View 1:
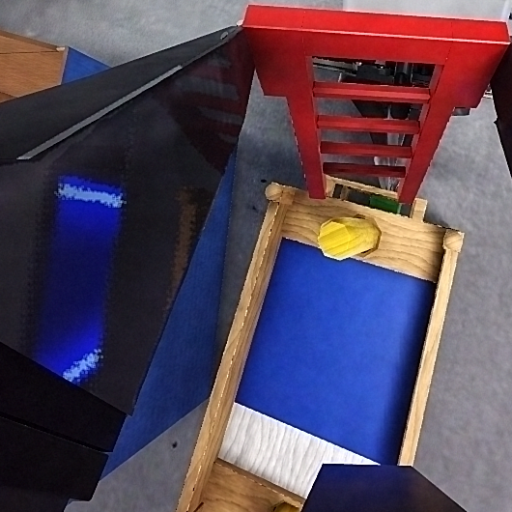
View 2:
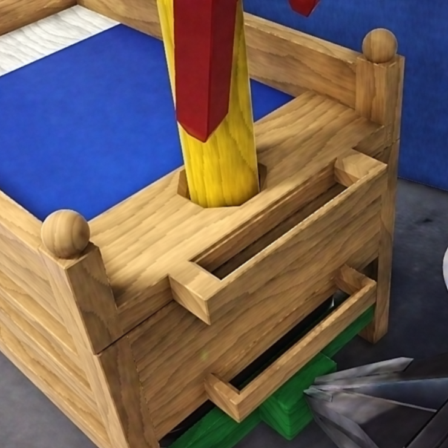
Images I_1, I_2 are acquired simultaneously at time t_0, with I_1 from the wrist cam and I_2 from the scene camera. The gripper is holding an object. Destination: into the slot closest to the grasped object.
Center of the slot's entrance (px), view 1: [370, 198]
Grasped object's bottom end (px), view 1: [361, 198]
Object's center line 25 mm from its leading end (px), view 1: [363, 174]
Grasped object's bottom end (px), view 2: [255, 66]
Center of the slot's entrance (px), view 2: [283, 213]
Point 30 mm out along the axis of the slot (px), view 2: [276, 100]
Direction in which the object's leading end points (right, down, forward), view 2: [-0.10, 0.48, 0.87]
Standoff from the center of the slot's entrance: 38 mm
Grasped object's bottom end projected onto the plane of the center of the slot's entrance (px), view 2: [268, 217]
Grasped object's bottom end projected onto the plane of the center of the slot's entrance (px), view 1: [375, 202]
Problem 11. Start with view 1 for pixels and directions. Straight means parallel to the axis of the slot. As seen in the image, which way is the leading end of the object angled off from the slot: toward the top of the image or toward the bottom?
bottom
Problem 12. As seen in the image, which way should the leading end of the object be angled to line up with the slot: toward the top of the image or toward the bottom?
top
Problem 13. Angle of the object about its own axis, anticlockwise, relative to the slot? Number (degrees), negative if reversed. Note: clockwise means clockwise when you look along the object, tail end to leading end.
14
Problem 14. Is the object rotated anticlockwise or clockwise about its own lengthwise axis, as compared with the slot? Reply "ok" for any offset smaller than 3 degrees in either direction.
Anticlockwise
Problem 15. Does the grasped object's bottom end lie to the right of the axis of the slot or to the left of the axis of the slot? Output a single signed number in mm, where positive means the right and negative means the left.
3
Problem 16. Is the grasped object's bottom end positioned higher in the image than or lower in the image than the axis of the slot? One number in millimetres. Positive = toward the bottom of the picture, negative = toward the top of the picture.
2
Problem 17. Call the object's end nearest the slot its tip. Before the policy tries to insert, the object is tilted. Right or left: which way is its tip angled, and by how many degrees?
Left, 13 degrees
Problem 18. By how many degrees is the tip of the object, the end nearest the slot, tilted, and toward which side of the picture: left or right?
13° to the left
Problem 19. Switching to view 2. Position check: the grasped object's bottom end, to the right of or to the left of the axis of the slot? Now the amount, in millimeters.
4 mm left
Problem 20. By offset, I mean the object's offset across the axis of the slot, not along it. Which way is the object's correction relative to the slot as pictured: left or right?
Right
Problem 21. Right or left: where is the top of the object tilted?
right
